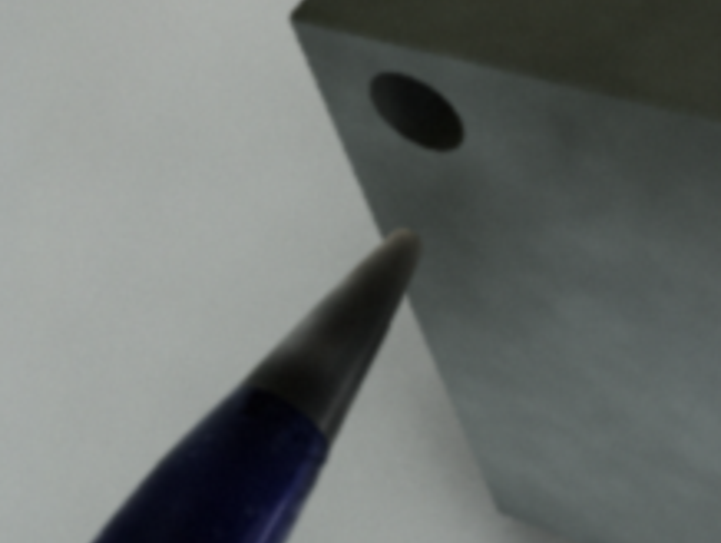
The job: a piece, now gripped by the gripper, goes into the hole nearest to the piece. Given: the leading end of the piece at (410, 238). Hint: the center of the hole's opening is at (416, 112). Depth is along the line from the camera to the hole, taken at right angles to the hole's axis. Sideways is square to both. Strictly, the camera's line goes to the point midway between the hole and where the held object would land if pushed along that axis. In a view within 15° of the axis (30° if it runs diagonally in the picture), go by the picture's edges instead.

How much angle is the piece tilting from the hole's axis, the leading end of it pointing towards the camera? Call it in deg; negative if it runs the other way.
-3

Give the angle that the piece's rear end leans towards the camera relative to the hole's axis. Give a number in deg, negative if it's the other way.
3

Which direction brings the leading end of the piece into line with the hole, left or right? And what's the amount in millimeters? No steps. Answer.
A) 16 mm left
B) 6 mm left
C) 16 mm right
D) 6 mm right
B
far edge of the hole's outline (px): (400, 135)
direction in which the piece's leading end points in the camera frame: [0.41, -0.63, 0.66]
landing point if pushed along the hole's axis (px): (474, 147)
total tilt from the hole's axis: 3°
